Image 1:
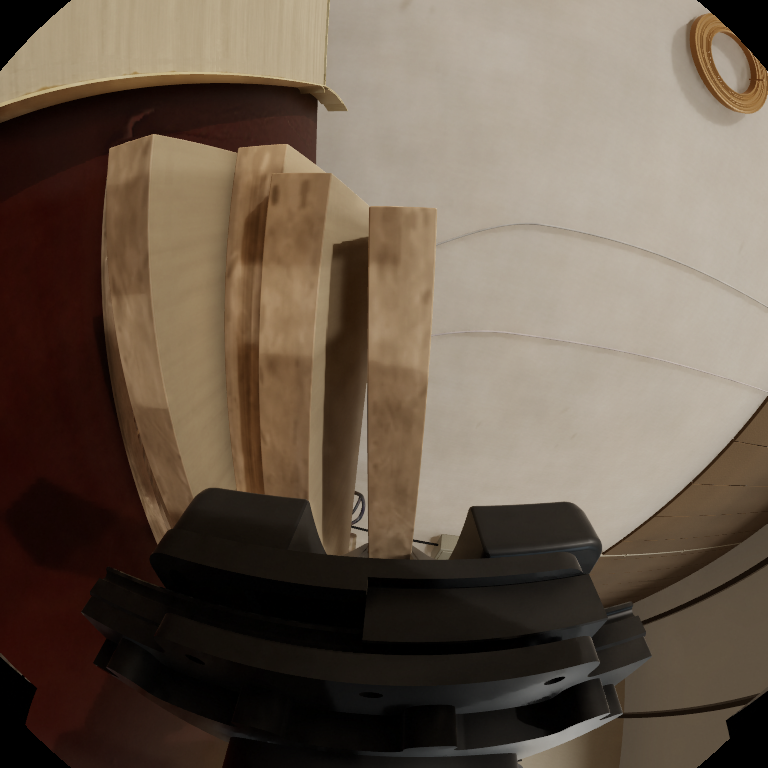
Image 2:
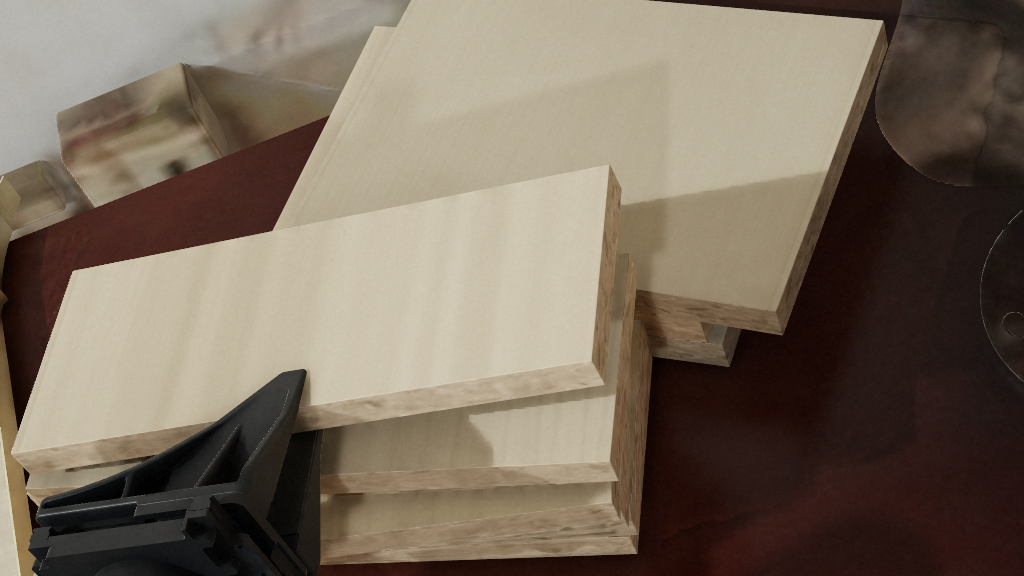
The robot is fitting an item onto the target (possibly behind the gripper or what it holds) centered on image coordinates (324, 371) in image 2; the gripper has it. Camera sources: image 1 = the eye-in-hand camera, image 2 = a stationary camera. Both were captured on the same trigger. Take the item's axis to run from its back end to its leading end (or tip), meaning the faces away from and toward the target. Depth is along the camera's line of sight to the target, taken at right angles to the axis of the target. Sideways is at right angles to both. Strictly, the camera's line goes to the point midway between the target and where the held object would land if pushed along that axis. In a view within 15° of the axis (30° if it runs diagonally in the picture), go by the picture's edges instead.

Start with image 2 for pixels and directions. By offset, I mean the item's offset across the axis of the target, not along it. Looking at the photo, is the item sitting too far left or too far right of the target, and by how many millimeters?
Too far right, 8.3 mm
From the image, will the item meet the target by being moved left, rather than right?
Yes
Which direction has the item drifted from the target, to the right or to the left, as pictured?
It has drifted to the right.
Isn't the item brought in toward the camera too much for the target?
No
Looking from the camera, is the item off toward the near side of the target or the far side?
Far side
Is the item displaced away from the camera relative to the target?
Yes
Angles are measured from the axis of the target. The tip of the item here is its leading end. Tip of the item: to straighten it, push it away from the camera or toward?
Away
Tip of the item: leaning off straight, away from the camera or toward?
Toward
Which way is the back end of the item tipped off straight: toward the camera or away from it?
The back end is tipped away from the camera.
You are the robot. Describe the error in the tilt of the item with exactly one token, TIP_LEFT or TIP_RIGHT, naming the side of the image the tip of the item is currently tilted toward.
TIP_RIGHT
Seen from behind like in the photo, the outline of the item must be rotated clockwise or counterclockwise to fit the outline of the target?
clockwise
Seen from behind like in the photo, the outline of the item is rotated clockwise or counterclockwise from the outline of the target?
counterclockwise
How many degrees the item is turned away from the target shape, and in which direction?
2.1° counterclockwise
